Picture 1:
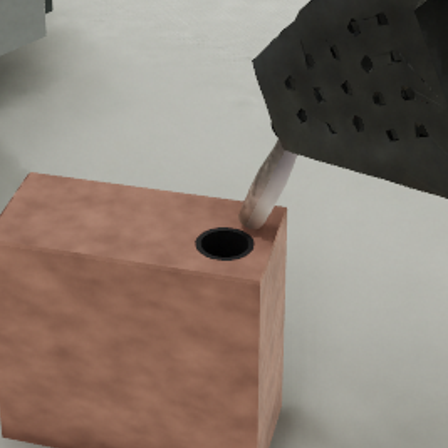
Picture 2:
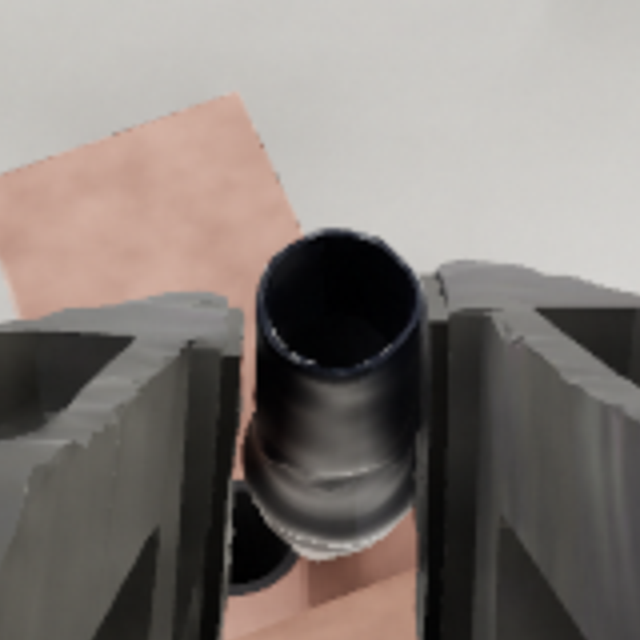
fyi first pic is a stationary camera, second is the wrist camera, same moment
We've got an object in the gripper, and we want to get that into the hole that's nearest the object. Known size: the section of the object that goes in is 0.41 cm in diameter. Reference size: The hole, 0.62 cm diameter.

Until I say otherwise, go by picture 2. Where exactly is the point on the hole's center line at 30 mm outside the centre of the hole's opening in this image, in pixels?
(152, 208)

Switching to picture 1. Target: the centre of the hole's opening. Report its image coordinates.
(224, 243)

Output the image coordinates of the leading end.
(248, 224)

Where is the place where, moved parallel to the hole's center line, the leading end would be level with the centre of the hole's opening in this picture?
(248, 228)

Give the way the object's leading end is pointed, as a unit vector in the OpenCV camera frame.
[-0.27, 0.79, 0.55]

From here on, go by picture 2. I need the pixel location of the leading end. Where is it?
(319, 534)

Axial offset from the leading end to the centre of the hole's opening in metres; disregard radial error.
0.001 m

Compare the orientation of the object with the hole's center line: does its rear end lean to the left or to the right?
Right

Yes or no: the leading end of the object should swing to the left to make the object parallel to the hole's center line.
No

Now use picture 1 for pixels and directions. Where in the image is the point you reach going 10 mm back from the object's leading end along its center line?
(275, 166)

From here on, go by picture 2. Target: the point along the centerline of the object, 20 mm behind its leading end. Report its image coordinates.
(322, 434)

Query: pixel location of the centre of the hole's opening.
(238, 536)

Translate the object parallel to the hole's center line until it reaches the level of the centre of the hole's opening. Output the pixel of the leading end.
(320, 542)

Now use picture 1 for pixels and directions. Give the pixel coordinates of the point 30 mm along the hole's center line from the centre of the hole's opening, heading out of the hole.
(224, 38)

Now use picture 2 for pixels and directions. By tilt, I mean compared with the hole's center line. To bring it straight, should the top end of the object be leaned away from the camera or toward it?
Lean it 19.1 degrees away from the camera.

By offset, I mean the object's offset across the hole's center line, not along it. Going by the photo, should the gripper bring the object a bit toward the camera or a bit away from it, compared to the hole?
A bit away from the camera, 2 mm.

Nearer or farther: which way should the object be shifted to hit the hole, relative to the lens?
Farther
